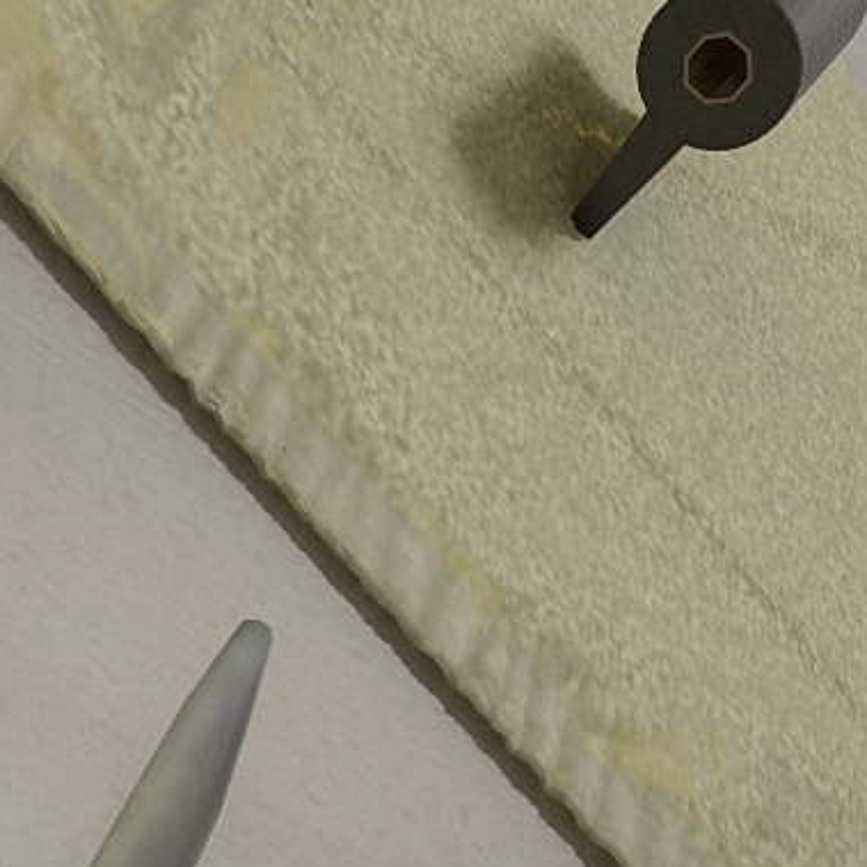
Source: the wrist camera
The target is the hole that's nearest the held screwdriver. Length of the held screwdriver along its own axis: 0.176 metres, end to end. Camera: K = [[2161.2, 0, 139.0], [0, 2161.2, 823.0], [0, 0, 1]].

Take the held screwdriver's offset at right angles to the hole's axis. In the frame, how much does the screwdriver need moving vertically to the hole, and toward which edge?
2.6 mm, toward the top edge
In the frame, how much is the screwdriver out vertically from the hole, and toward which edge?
2.6 mm, toward the bottom edge
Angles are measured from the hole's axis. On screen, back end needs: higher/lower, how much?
Higher, 12°
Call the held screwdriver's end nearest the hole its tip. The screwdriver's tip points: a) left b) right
a
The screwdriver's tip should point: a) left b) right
b
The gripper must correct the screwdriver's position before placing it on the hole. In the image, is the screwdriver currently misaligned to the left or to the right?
To the right
